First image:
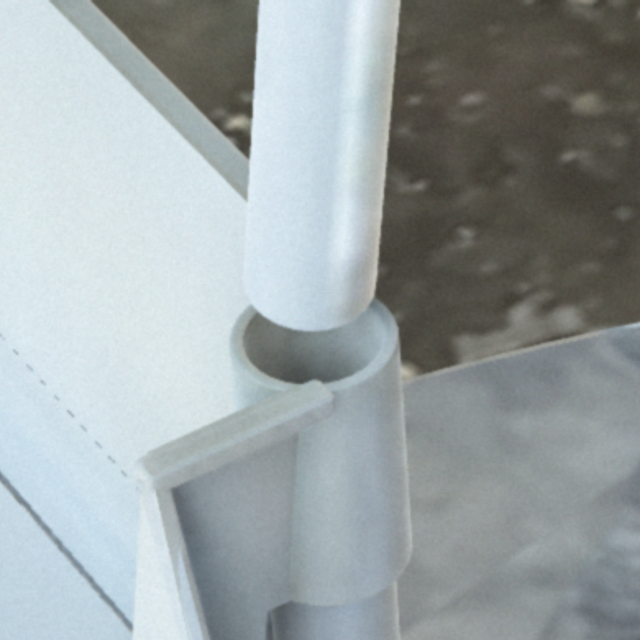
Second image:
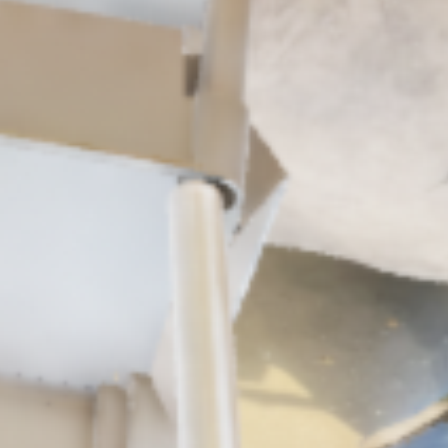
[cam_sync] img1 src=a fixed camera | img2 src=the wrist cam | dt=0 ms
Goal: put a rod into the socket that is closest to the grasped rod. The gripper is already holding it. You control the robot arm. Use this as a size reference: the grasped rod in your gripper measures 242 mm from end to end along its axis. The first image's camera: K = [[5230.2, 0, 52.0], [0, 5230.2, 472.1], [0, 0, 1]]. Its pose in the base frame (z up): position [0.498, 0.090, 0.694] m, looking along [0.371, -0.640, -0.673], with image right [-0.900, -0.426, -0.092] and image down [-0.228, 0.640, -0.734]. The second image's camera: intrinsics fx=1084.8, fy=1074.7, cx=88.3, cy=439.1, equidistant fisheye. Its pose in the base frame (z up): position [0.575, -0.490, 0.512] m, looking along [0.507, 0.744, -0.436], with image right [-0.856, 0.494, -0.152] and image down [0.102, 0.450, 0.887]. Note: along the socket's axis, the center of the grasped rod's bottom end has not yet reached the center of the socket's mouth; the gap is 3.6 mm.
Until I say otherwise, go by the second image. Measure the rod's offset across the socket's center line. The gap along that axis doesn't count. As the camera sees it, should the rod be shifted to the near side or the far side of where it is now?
the far side
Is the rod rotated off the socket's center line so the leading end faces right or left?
Left
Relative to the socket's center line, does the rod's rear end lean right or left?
Right
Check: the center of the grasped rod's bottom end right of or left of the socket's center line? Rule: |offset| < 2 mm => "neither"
Left
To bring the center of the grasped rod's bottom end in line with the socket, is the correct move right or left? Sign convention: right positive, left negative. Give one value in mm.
3.8
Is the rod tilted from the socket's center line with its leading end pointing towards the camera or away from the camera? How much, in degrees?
Away, 1°
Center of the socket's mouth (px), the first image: [313, 337]
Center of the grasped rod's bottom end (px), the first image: [309, 284]
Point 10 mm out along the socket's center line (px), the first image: [308, 266]
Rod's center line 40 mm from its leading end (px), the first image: [328, 15]
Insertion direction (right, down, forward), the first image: [0.09, 0.73, 0.67]
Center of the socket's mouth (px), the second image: [209, 196]
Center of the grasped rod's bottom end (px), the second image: [194, 198]
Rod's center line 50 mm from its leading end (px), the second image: [204, 356]
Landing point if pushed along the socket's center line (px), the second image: [195, 188]
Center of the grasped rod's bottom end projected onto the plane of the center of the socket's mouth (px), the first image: [311, 309]
